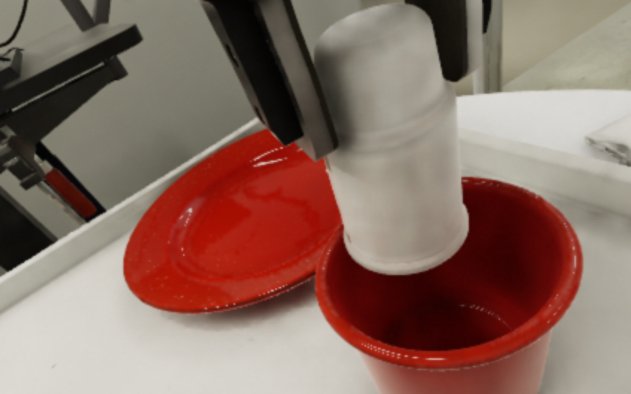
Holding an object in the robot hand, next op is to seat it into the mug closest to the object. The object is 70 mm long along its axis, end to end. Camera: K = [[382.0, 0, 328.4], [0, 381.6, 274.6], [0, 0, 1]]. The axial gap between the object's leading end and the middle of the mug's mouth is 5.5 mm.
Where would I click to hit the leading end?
[404, 228]
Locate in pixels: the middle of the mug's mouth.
[433, 251]
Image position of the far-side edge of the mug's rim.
[418, 187]
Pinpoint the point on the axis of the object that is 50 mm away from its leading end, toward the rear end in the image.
[381, 102]
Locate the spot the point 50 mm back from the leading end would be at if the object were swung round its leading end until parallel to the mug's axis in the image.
[373, 98]
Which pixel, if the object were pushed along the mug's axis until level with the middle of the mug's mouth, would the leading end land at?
[406, 239]
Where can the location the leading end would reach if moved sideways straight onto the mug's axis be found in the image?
[431, 240]
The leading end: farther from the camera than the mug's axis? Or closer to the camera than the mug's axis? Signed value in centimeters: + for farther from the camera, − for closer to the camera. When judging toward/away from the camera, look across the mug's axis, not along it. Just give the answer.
+0.97
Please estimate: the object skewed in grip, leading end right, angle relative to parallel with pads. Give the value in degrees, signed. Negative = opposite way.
0
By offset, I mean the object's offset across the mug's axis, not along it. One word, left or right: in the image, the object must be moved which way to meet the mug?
right
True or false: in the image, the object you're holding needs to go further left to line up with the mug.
False
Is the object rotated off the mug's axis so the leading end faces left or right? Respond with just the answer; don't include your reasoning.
Left
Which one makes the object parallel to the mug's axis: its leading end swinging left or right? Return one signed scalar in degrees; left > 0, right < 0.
-2
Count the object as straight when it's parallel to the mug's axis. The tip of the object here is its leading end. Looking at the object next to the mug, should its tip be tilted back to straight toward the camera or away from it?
Its tip should be tilted back toward the camera.
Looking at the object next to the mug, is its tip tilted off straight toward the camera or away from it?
Its tip is tilted off away from the camera.
